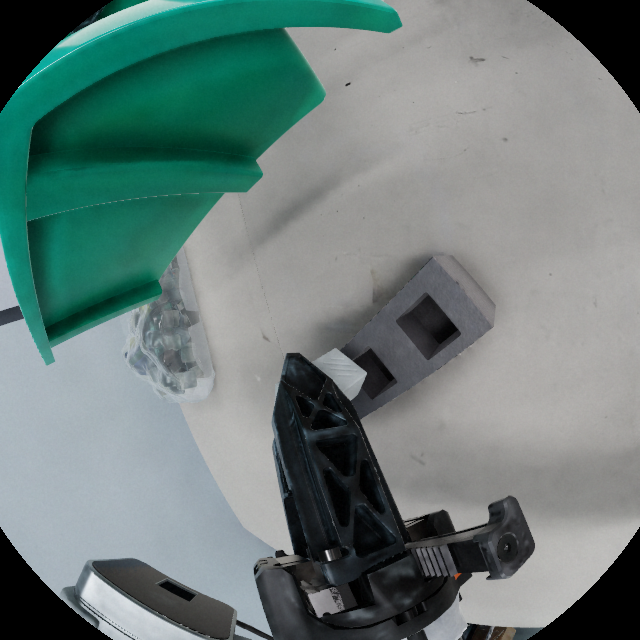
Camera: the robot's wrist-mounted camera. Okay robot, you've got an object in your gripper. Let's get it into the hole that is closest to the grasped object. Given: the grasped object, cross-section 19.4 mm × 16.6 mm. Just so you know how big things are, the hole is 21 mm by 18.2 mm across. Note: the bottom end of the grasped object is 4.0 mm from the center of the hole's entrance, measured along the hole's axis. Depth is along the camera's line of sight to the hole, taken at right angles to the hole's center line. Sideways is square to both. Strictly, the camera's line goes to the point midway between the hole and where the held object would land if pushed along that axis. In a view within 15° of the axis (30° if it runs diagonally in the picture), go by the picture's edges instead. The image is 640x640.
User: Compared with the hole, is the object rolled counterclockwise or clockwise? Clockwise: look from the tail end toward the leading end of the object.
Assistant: counterclockwise

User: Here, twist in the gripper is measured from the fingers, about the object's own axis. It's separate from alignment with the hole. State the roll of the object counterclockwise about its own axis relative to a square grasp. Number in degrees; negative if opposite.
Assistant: +6

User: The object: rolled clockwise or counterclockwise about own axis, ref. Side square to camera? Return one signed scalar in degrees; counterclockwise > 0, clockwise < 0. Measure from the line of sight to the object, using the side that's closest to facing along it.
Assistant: +23

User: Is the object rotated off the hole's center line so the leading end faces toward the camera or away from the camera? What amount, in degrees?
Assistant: 11° toward

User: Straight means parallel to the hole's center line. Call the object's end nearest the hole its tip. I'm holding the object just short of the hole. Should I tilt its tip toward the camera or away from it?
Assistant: Away from the camera.

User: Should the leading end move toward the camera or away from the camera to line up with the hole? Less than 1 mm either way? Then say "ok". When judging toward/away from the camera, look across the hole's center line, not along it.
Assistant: toward

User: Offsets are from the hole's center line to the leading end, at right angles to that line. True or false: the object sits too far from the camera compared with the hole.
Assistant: True

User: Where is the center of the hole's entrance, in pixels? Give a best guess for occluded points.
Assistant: (370,373)

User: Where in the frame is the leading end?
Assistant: (347,371)

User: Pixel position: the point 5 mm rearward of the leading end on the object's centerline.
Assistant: (340,376)

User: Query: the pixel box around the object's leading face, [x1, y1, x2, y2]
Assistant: [329, 346, 368, 395]

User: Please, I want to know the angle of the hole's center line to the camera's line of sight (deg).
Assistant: 37

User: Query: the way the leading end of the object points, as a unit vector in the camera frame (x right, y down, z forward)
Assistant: [0.70, -0.34, 0.62]

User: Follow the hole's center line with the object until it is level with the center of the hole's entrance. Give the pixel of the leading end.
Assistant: (351,368)

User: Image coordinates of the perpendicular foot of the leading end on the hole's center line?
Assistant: (366,377)
